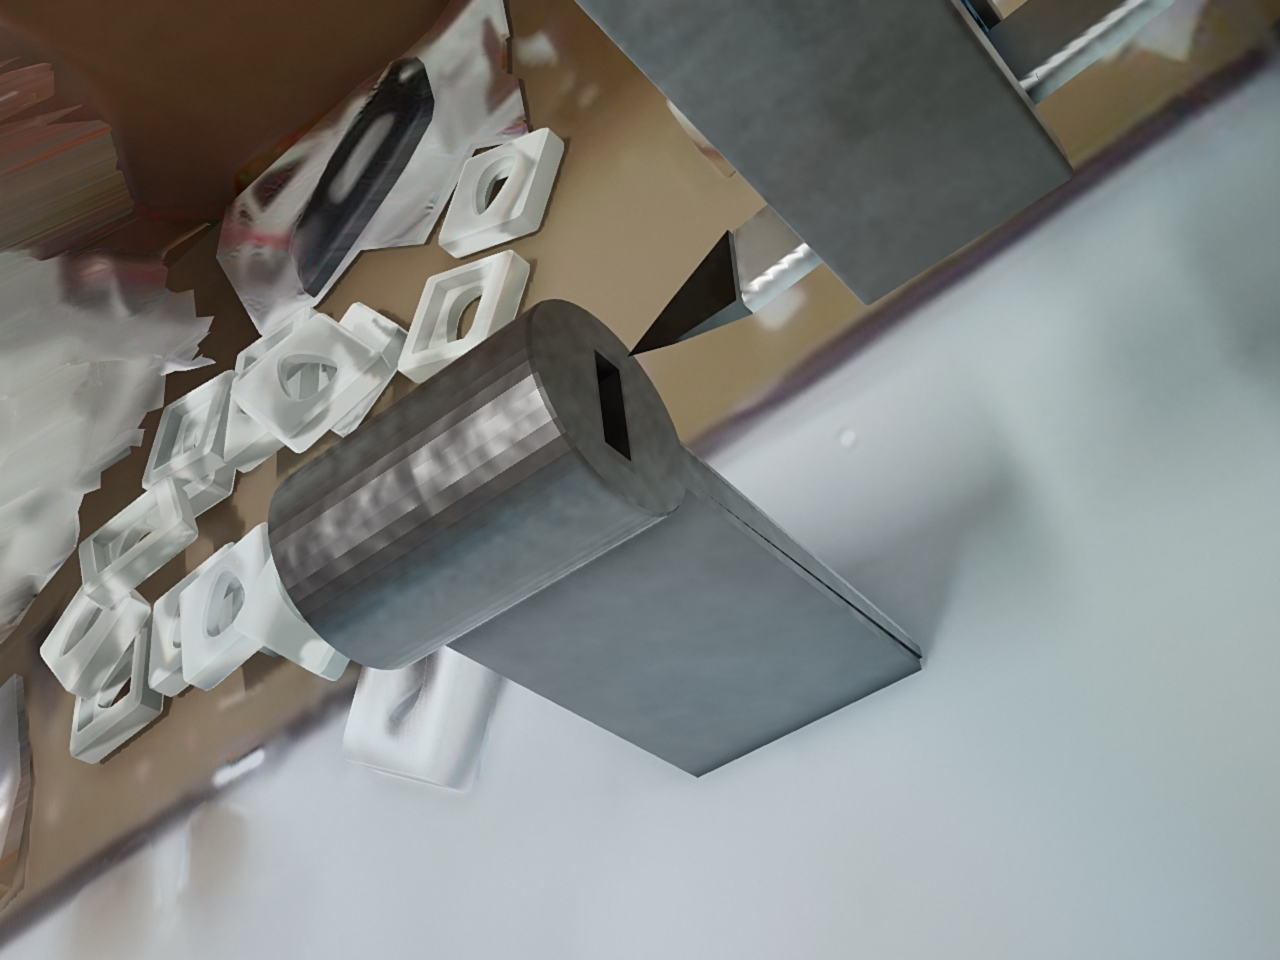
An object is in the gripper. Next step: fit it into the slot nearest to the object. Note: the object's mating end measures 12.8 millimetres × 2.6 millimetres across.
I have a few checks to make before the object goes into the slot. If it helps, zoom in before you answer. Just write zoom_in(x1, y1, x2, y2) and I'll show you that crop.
zoom_in(510, 210, 820, 520)
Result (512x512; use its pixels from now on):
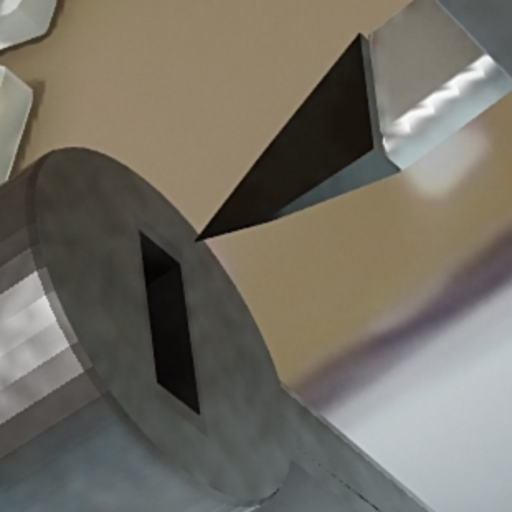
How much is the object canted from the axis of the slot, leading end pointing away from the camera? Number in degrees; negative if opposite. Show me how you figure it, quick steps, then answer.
Leading end at (192, 242)
10 mm back along its center line: (300, 160)
If it were straight, that would be at (309, 167)
The difference has a component of 3.0 px nearer to the camera
At about 4.84 px/mm, that's 3.0 / 4.84 = 0.6 mm
Its rear end leans asin(0.6 / 10) = 3° that way, so its leading end points further from the camera
So: 3
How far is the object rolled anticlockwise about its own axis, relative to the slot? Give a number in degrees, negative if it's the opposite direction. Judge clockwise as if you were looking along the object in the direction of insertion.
-6
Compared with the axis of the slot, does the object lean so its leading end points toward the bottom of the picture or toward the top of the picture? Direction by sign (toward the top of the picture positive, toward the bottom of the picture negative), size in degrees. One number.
-4
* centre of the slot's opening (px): (169, 320)
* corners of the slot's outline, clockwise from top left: (138, 229), (180, 263), (200, 416), (156, 382)
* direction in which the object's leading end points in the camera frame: [-0.72, 0.51, 0.47]
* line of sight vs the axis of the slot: 66 degrees
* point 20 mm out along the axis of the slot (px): (403, 172)
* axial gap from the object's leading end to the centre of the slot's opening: 4.6 mm
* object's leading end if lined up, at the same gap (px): (220, 288)
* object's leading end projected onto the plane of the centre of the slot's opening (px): (141, 276)
